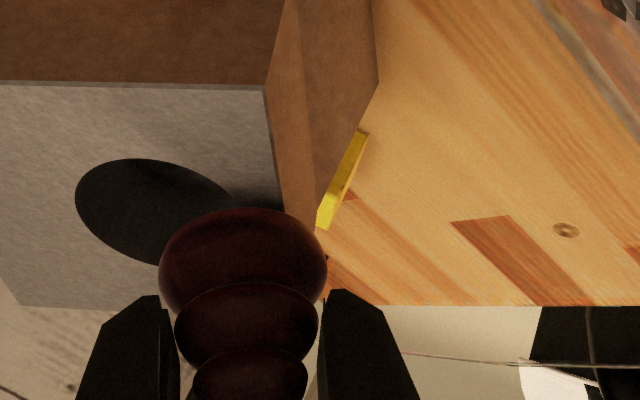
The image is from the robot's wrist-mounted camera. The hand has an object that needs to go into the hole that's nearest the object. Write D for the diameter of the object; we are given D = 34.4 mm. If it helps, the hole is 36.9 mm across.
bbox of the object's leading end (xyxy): [168, 201, 313, 284]
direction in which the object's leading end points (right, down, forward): [-0.12, -0.78, 0.61]
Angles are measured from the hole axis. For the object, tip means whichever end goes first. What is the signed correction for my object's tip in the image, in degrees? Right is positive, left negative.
13°
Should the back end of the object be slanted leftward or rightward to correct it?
It should be slanted leftward.
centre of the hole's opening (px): (161, 218)
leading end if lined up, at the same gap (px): (157, 230)
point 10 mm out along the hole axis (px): (149, 256)
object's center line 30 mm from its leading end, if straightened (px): (213, 376)
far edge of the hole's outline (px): (153, 265)
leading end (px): (241, 246)
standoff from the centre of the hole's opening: 3.3 mm
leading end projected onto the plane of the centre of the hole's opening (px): (244, 233)
